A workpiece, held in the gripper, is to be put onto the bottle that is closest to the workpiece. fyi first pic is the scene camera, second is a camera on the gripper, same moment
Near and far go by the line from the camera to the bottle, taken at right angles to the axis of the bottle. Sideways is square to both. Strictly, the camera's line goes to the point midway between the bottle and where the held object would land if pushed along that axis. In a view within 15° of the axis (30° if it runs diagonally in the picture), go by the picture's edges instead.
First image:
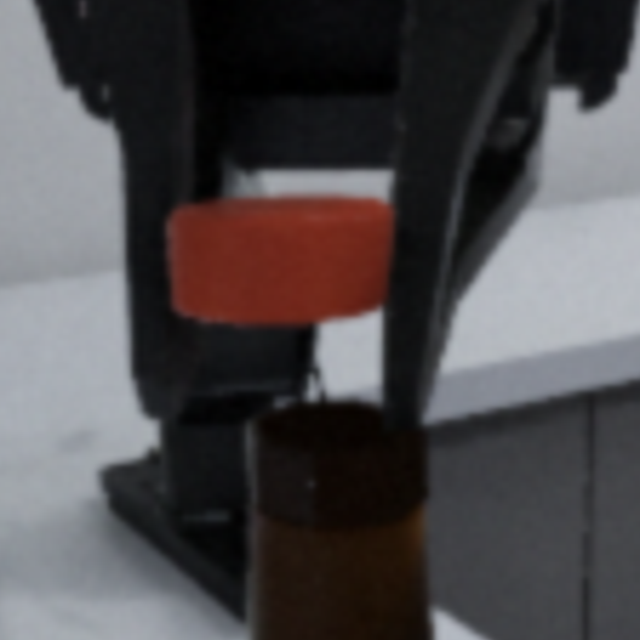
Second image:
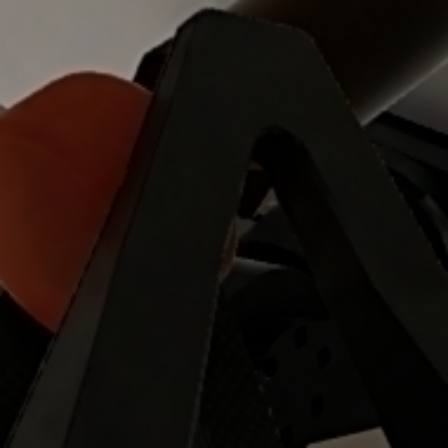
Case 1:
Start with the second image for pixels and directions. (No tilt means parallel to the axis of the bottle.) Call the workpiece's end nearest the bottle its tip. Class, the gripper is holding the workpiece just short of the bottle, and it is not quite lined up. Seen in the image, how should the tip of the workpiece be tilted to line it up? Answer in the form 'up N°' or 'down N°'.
down 1.9°
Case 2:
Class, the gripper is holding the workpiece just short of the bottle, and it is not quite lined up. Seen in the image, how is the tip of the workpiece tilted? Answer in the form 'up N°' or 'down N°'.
up 1.9°
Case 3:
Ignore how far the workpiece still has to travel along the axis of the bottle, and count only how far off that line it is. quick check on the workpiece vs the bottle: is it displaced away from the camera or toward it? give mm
toward the camera, 6.8 mm
